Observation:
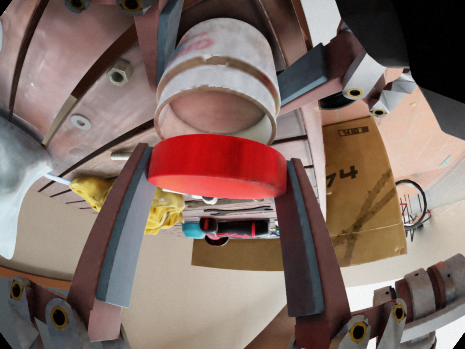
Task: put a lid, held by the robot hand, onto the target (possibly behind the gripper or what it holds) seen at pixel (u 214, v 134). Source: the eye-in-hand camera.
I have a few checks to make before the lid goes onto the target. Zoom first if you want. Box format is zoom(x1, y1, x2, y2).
zoom(100, 10, 350, 260)
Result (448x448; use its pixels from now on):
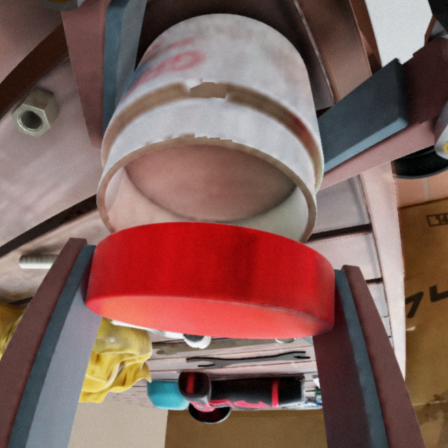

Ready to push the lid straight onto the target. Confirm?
No. Tilt the lid's rear end 11 degrees nearer to the camera, pivoting on its leading end. Move the lid 0.0031 m to the left and 0.0073 m nearer to the camera. Then guide it straight on.
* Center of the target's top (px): (204,222)
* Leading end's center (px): (213,271)
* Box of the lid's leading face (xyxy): [95, 220, 334, 298]
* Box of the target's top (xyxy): [96, 137, 316, 273]
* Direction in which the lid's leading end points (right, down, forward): [0.07, -0.97, 0.23]
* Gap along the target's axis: 0.0086 m
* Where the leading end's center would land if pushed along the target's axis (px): (216,240)
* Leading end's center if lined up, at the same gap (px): (201,254)
